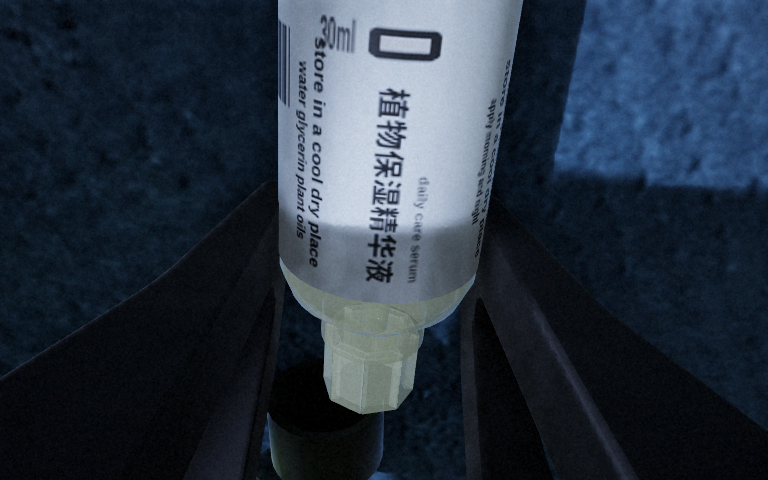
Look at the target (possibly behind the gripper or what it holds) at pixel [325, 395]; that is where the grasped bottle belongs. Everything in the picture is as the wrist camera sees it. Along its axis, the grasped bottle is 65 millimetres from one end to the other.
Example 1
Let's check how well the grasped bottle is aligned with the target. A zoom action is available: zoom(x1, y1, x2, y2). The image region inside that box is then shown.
zoom(100, 20, 560, 480)
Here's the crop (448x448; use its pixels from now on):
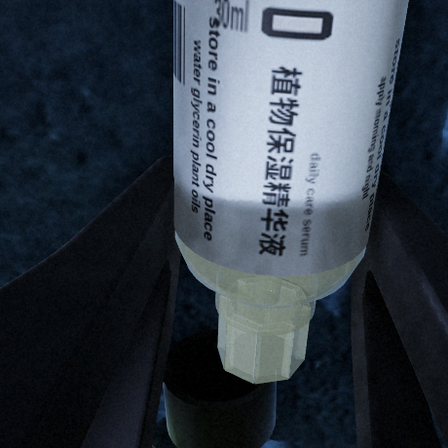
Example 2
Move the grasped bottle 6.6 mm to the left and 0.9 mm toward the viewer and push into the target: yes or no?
No. Swing the grasped bottle's back end 4° to the left, pivoting on its leading end. Then make that move, and guide it straight in.
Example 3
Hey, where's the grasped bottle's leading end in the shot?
(260, 353)
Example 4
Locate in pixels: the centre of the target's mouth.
(219, 365)
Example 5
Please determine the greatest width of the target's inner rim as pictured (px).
98
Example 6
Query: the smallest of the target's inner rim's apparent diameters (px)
67
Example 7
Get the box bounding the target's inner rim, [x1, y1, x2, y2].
[169, 334, 268, 401]
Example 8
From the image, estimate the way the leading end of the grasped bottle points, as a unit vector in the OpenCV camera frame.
[-0.07, 0.87, 0.48]
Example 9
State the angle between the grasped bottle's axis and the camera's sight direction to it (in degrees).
49
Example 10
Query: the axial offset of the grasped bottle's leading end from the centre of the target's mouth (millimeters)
1.5
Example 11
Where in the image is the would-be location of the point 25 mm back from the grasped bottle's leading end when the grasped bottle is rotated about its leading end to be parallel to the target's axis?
(260, 216)
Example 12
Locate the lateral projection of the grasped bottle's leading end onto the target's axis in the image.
(219, 358)
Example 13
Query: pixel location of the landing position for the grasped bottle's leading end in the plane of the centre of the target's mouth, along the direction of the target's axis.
(260, 360)
